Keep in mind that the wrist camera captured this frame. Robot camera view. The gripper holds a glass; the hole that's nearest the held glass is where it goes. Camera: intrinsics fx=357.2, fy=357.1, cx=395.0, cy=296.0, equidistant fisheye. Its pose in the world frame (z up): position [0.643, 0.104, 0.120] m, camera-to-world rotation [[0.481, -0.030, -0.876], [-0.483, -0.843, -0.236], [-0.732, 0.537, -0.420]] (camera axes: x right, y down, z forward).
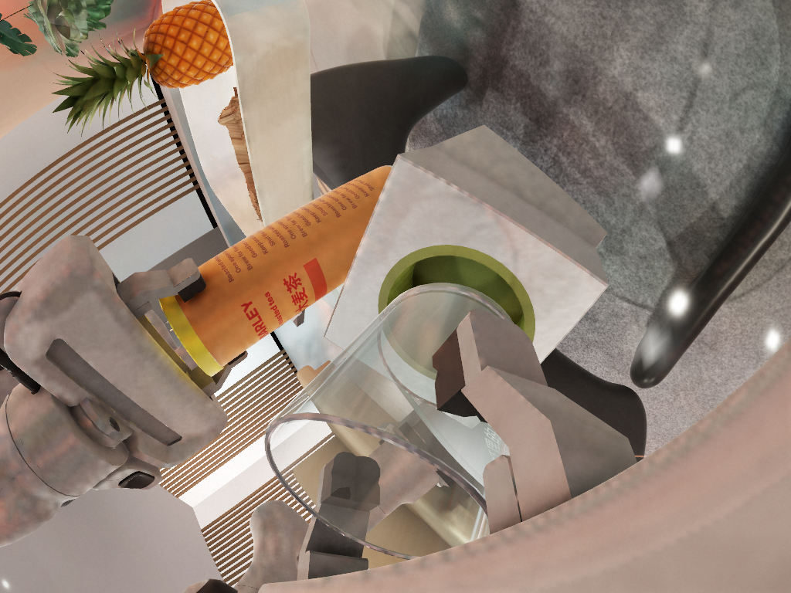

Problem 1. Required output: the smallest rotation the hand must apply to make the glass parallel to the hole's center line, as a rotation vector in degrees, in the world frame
[0, 0, 0]
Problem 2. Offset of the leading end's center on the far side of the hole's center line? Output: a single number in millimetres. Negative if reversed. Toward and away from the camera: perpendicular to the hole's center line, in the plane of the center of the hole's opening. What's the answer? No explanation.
-5
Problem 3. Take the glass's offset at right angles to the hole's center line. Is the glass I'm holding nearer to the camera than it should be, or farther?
It's nearer than it should be.
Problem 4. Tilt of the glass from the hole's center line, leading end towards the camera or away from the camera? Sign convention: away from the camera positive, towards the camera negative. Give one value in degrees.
0.6
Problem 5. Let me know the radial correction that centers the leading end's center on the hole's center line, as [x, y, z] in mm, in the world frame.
[-5.0, -0.9, 3.0]
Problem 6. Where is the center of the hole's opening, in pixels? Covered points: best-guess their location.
(452, 323)
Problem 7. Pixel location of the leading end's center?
(449, 348)
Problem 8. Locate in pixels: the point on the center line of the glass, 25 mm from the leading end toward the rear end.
(429, 390)
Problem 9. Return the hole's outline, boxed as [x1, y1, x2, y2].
[386, 255, 524, 379]
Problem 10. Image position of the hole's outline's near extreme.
(480, 262)
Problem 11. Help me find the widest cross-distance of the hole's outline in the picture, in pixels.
142
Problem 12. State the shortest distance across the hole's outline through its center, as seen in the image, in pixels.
118
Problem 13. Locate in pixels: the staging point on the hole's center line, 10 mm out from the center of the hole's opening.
(446, 335)
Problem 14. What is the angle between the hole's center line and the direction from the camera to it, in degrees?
34.3
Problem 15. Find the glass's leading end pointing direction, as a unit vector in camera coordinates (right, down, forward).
[0.38, -0.44, 0.82]
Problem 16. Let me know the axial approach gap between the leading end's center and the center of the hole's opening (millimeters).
23
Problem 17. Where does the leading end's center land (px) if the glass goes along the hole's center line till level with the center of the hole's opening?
(463, 317)
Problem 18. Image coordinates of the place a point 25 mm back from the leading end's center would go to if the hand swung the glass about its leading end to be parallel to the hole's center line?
(429, 391)
